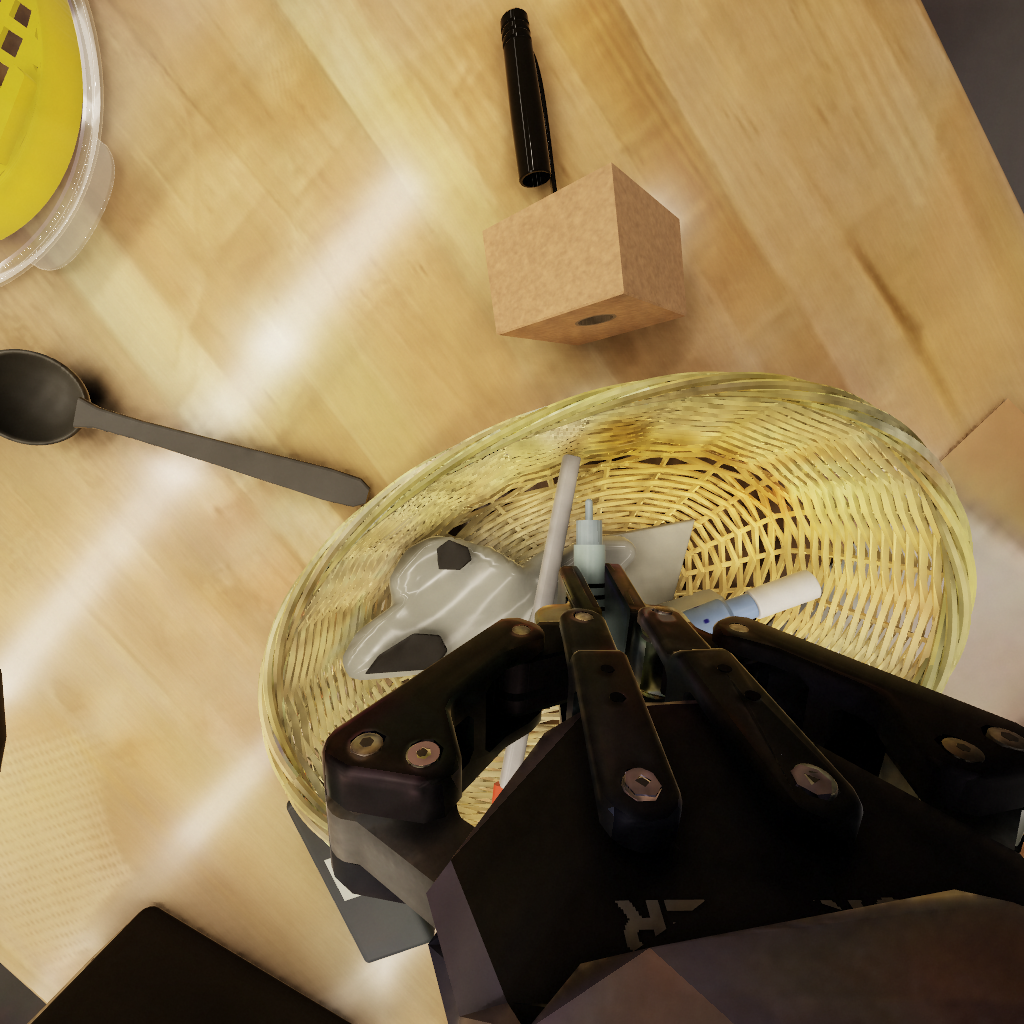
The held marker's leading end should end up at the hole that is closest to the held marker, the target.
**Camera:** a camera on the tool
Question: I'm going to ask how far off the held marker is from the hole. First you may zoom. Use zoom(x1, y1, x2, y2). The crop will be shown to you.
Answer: zoom(390, 280, 750, 640)
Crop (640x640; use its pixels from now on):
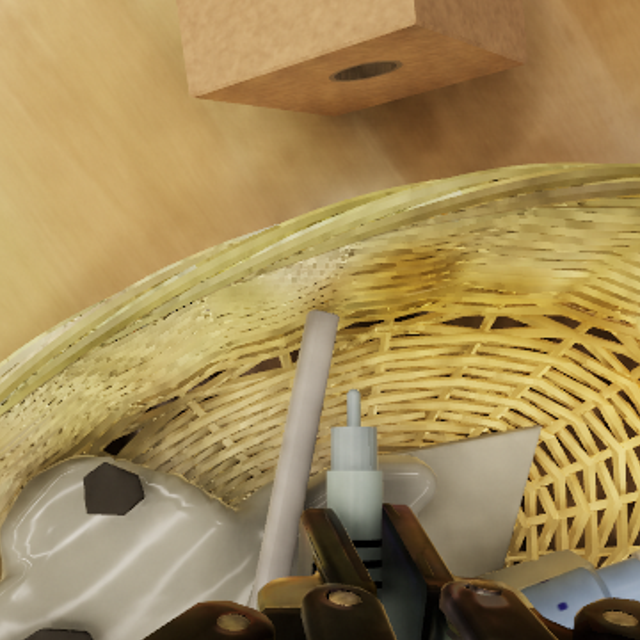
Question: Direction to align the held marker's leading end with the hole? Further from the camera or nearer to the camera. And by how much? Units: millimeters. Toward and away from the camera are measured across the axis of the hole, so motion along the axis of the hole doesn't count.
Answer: Nearer, 4 mm
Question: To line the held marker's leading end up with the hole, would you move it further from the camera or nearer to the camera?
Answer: Nearer
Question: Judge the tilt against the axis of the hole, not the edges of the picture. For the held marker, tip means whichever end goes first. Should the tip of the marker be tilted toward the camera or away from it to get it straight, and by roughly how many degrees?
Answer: Toward the camera, 15°
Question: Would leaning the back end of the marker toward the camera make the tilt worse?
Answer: Yes
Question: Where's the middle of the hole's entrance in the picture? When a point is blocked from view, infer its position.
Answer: (365, 71)
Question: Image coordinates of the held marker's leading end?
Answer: (353, 388)
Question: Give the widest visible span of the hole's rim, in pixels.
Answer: 64 px
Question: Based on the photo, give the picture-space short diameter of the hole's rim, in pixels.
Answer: 14 px
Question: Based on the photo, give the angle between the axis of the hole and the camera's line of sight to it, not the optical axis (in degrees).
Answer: 78°
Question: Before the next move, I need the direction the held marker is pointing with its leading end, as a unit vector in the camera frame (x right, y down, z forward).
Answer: [0.00, -1.00, 0.08]
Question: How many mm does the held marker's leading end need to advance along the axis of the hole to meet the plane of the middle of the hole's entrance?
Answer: 60 mm
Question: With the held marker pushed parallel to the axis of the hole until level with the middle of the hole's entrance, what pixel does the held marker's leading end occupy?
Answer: (318, 84)
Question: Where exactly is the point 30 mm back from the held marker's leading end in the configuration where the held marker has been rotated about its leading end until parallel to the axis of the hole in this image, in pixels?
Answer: (369, 528)
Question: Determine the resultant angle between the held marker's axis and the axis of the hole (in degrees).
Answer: 16°
